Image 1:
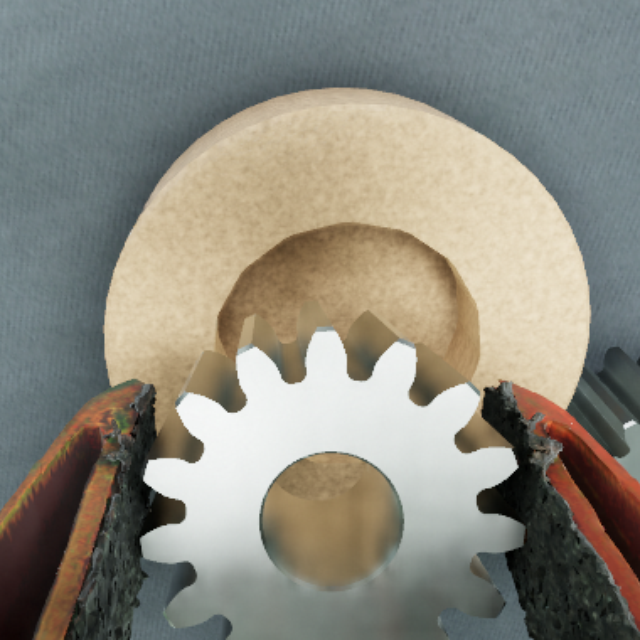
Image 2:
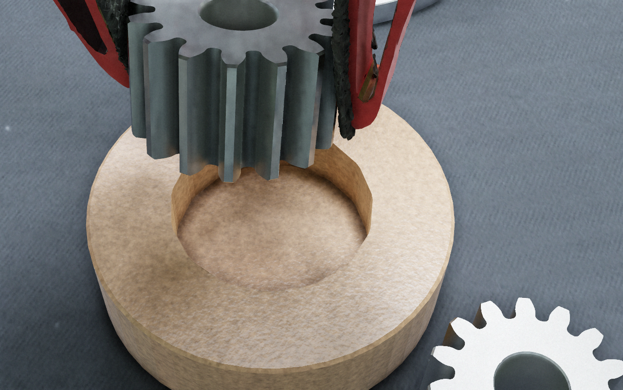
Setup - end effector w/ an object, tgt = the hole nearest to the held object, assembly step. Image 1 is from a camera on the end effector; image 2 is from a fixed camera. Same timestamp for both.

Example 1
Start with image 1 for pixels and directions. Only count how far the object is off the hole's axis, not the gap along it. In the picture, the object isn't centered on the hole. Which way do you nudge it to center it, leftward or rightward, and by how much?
Rightward, 8 mm

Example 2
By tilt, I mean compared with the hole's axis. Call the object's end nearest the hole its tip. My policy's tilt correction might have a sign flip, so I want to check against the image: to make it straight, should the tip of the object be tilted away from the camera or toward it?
The tip should be tilted toward the camera.
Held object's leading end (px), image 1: [316, 448]
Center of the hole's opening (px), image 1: [346, 351]
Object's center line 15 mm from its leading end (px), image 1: [324, 487]
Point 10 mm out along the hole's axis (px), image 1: [354, 378]
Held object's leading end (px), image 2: [234, 123]
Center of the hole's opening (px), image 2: [272, 203]
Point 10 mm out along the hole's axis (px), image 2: [272, 176]
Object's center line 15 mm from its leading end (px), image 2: [236, 59]
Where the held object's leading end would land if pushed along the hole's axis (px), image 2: [238, 201]
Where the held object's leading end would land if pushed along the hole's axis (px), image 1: [303, 359]
